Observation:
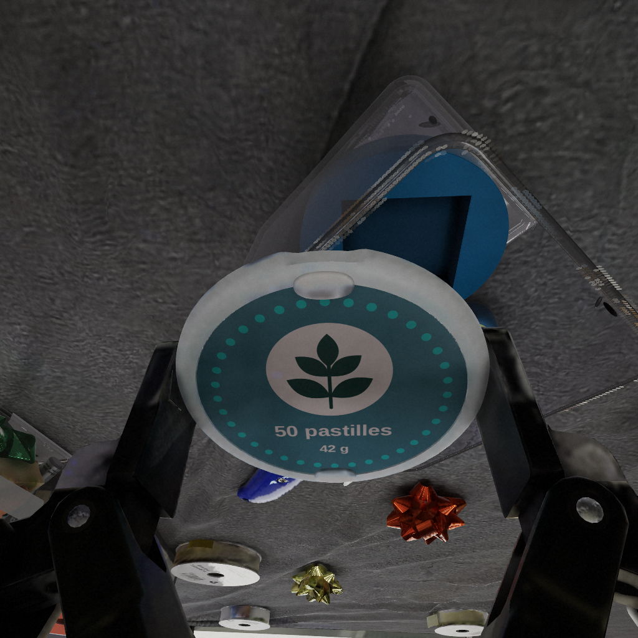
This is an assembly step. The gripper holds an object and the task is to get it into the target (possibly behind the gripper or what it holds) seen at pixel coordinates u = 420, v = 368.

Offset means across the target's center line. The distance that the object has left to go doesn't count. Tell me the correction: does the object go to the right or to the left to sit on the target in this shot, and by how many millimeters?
To the right, 24.5 millimeters
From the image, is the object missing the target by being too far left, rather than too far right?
Yes
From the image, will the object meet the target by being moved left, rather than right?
No
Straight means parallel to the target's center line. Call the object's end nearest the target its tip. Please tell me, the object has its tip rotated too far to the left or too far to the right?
Too far to the left.
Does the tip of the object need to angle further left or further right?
Further right
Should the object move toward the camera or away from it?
away
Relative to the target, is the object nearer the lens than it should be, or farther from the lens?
Nearer
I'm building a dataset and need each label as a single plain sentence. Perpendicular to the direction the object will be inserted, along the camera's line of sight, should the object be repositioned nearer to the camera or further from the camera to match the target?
It should be repositioned further from the camera.
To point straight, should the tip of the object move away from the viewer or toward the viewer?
toward
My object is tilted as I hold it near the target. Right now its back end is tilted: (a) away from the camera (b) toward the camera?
b
